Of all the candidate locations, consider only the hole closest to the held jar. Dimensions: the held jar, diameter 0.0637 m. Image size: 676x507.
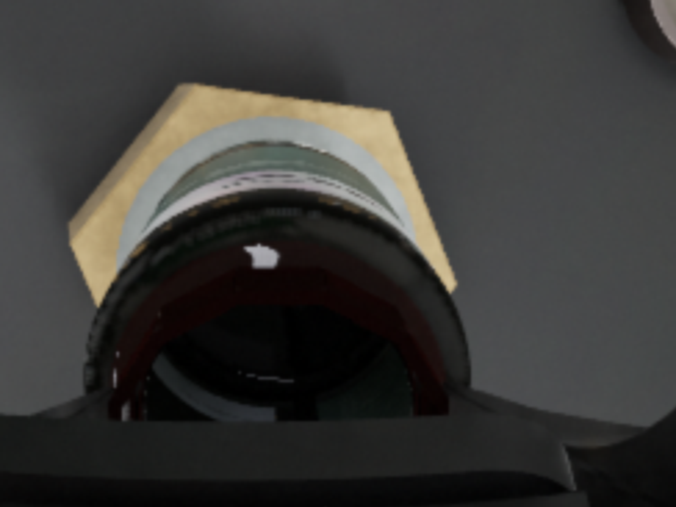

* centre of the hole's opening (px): [271, 268]
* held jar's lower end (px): [274, 269]
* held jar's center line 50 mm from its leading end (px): [275, 327]

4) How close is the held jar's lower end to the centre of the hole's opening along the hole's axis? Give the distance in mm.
Can't tell exactly when looking along the axis: probably 17 to 46 mm. A look from the side would settle it.
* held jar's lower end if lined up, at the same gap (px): [289, 283]
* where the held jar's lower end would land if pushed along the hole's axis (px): [257, 255]

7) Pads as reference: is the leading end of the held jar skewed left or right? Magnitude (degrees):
0°

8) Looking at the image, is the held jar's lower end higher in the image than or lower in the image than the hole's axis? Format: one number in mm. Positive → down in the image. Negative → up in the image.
-4

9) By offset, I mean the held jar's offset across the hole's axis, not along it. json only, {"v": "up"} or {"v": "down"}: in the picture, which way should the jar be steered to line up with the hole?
{"v": "down"}

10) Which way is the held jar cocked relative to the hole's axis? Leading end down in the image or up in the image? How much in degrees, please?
up, 4°

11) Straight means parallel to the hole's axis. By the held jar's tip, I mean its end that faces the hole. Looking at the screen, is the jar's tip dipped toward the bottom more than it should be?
No
